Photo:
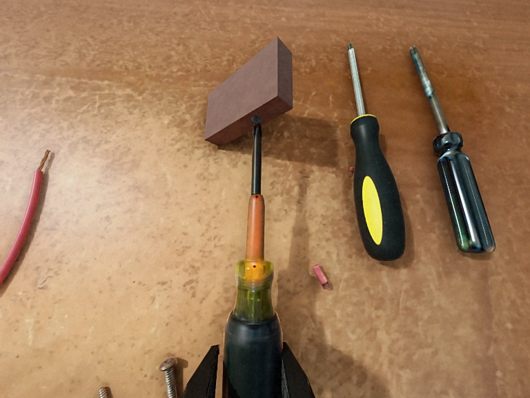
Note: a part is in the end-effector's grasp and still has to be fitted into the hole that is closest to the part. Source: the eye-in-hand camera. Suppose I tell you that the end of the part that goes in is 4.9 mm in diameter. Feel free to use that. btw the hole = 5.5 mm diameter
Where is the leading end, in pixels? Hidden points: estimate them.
(257, 123)

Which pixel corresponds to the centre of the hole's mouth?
(256, 119)

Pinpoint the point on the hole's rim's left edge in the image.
(251, 119)

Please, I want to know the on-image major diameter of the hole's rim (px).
10

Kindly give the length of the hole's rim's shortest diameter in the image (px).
6

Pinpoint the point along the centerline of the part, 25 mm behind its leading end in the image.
(256, 170)

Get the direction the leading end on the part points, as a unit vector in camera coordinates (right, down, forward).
[0.02, -0.99, 0.15]

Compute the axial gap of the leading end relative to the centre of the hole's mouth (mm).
4.0

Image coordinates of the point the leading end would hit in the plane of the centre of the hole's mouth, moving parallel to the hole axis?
(257, 116)

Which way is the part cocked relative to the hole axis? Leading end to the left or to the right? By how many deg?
0°

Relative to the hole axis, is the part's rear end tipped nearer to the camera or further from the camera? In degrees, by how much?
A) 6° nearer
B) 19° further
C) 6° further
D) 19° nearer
C

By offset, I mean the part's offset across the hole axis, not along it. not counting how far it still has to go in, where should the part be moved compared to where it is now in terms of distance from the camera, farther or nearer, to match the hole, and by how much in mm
farther, 2.2 mm

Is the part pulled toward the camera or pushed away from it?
pulled
